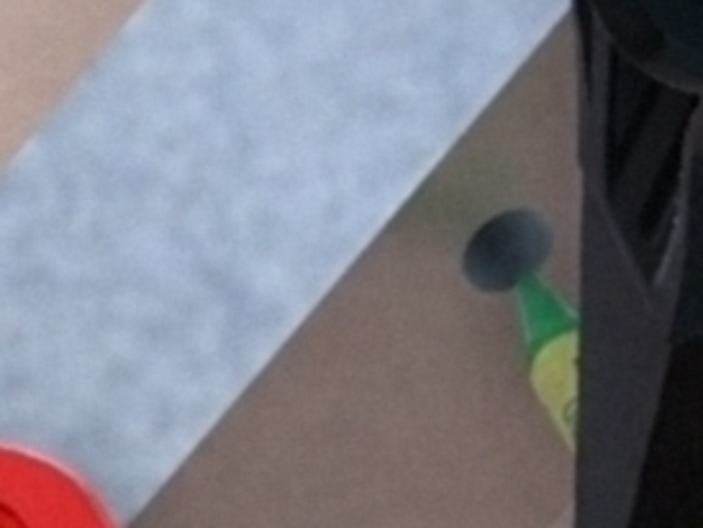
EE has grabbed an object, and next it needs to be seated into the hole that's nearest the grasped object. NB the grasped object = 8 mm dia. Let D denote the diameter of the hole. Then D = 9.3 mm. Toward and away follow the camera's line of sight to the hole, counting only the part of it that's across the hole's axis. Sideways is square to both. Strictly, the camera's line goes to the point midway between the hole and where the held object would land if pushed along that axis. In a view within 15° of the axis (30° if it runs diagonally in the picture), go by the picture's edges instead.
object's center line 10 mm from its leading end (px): (559, 342)
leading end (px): (527, 281)
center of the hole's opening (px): (507, 251)
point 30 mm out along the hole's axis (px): (654, 436)
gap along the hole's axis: 0.3 cm
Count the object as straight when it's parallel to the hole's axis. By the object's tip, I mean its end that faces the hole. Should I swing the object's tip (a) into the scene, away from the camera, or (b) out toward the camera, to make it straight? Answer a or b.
b
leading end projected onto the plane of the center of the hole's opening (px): (512, 263)
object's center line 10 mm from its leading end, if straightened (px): (575, 342)
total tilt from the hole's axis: 8.9 deg
